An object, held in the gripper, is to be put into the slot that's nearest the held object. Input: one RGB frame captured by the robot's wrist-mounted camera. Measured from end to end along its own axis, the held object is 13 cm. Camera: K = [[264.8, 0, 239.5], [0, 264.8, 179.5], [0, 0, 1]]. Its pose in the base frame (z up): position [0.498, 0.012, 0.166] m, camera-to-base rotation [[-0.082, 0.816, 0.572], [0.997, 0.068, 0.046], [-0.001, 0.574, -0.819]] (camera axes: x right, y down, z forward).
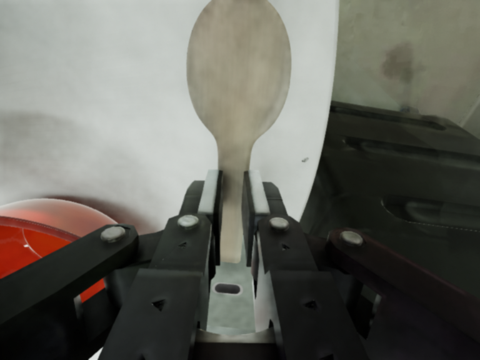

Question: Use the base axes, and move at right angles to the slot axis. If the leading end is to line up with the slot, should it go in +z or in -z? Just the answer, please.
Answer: +z
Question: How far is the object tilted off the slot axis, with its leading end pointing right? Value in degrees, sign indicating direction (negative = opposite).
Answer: -1
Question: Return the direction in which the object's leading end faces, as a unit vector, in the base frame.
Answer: [0.99, 0.03, -0.11]
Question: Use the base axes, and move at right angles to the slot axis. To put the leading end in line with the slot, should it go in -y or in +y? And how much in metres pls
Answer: 0.0000 m
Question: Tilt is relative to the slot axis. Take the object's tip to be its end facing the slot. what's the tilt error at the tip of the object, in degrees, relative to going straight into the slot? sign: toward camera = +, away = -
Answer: -6°
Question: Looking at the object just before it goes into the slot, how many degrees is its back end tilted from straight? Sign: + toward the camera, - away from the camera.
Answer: +6°
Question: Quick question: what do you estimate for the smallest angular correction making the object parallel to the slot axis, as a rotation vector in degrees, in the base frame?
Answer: [0, -6, 1]
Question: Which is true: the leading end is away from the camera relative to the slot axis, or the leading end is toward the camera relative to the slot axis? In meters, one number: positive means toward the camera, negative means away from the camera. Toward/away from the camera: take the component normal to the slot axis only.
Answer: -0.0096
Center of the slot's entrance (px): (227, 288)
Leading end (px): (228, 259)
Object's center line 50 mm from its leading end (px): (231, 200)
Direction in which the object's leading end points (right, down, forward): [-0.06, 0.75, 0.66]
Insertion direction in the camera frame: [-0.04, 0.82, 0.57]
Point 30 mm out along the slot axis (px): (227, 255)
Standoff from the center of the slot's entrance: 0.0140 m
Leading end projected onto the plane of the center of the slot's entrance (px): (228, 274)
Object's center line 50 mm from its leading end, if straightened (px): (229, 192)
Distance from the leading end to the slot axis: 0.0096 m
